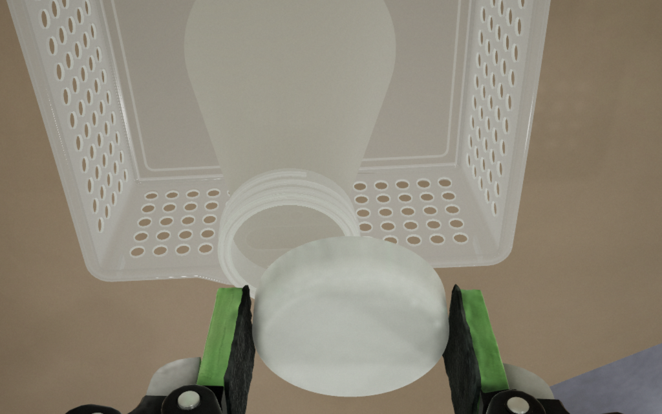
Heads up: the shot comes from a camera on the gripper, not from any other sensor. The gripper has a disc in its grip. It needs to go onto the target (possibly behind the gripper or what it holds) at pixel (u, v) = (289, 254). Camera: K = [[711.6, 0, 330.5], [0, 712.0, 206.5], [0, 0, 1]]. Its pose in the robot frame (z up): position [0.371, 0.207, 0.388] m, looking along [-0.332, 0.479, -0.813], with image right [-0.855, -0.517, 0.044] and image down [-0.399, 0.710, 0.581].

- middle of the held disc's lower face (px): (349, 302)
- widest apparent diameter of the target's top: 145 px
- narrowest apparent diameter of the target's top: 112 px
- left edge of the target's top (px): (216, 258)
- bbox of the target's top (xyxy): [217, 195, 361, 307]
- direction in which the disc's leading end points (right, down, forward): [0.01, -0.66, 0.75]
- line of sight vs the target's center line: 39°
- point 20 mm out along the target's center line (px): (289, 298)
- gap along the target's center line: 28.6 mm
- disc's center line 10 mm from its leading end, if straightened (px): (352, 328)
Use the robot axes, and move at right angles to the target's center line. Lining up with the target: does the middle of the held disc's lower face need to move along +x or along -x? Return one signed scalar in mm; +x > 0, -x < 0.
11.7
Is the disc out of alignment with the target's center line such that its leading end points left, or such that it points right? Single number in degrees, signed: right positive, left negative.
3
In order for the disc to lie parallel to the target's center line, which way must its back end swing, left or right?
right
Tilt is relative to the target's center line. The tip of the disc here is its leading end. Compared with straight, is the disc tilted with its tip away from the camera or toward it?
It's tilted with its tip toward the camera.
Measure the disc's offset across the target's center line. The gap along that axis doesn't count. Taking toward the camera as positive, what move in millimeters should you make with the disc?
-5.2 mm
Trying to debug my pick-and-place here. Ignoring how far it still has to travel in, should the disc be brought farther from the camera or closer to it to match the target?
Farther
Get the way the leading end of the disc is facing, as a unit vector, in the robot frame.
[0.01, -0.12, -0.99]
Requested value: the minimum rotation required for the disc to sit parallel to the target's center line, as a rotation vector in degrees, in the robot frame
[7, 0, 0]
